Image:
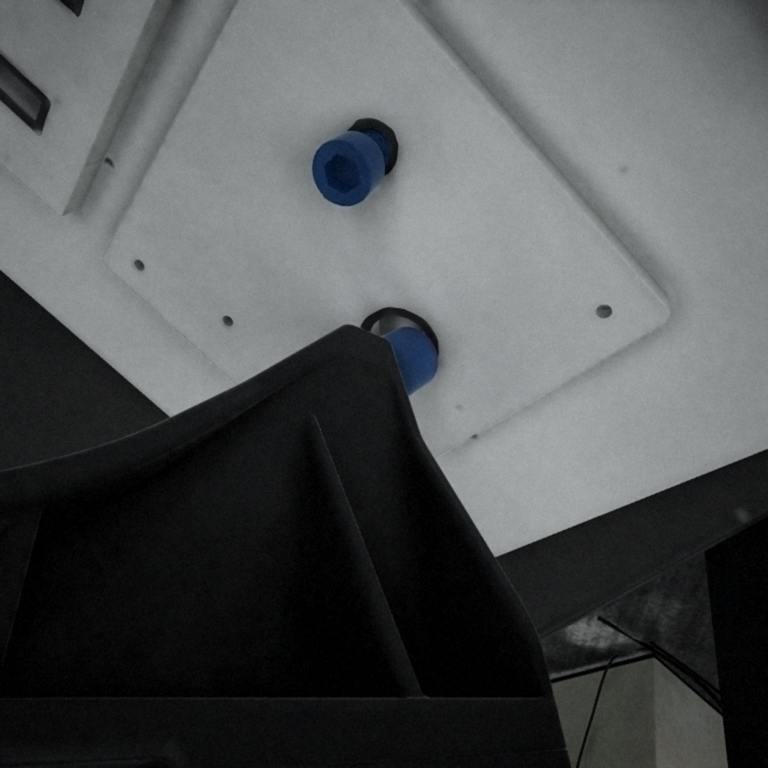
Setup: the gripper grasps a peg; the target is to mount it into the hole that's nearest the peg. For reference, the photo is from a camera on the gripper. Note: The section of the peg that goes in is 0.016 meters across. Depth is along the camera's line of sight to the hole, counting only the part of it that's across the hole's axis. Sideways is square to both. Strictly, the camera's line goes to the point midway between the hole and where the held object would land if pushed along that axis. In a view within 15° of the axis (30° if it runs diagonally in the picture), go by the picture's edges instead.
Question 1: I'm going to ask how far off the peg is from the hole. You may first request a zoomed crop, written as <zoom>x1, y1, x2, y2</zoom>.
<zoom>330, 270, 490, 430</zoom>
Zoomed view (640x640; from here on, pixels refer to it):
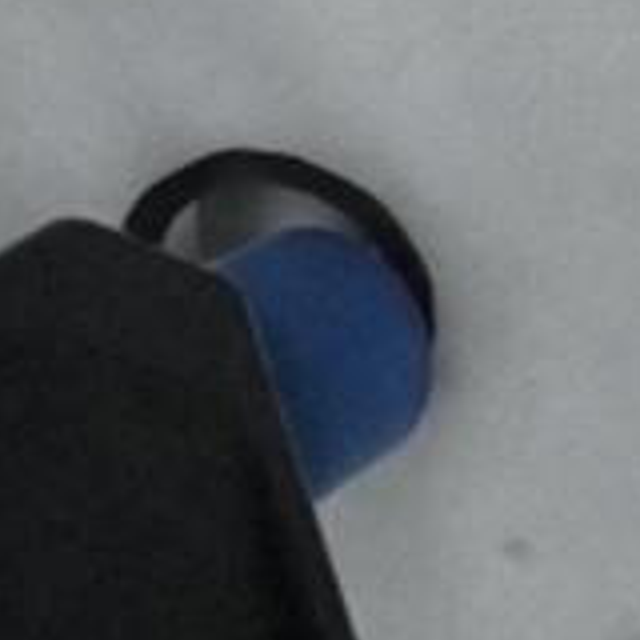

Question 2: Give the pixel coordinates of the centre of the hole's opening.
(276, 299)

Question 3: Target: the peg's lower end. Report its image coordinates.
(324, 347)

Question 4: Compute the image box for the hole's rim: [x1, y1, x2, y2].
[155, 185, 402, 408]

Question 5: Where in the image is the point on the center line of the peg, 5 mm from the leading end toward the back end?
(284, 370)

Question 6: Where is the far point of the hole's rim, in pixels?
(224, 387)

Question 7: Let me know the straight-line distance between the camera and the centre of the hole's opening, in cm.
15.5 cm

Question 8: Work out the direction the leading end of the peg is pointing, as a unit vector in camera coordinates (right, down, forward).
[0.53, -0.32, 0.79]

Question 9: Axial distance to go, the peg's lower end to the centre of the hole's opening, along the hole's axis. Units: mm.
5 mm

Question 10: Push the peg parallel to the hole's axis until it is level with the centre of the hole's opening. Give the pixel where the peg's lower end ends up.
(348, 306)

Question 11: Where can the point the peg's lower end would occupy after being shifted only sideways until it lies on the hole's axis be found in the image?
(250, 340)

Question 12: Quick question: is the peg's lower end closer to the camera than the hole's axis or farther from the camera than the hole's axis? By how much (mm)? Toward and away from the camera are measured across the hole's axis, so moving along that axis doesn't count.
Closer, 3 mm

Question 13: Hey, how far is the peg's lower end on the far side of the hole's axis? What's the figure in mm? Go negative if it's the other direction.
-3

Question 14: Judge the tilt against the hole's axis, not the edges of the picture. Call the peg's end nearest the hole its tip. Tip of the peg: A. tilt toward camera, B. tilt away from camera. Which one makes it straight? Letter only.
A

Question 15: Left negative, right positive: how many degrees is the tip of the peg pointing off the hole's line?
17°

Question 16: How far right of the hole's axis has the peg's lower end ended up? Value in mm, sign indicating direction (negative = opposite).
4
